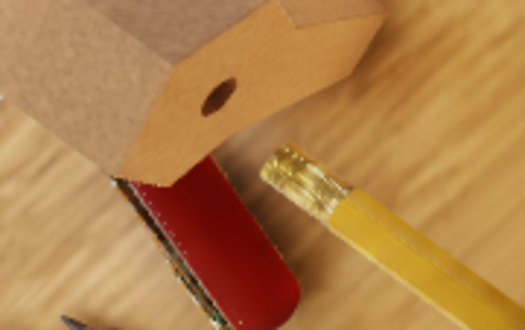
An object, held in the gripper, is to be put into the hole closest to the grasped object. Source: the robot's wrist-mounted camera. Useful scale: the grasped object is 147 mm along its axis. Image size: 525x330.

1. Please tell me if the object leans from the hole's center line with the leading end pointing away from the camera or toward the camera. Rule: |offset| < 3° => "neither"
away
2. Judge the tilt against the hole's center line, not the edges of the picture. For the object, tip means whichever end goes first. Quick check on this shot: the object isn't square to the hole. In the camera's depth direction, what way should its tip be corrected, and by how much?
Toward the camera, 8°
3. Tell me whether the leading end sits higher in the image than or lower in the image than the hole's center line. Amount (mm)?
2.6 mm lower
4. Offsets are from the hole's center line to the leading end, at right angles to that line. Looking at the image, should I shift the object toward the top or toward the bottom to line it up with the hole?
Shift it toward the top of the image.
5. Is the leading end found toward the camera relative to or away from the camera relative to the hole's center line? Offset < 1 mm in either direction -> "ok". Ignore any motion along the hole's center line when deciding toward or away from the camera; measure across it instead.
toward
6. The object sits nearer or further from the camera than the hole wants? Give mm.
Nearer, 6.3 mm.
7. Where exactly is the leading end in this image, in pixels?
[277, 159]
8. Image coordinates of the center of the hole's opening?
[219, 97]
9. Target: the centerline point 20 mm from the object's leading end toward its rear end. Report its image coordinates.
[376, 232]
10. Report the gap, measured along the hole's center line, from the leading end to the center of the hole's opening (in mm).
16.1
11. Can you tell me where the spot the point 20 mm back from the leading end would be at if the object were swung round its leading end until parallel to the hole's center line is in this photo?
[378, 233]
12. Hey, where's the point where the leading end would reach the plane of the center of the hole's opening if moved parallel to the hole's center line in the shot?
[196, 101]
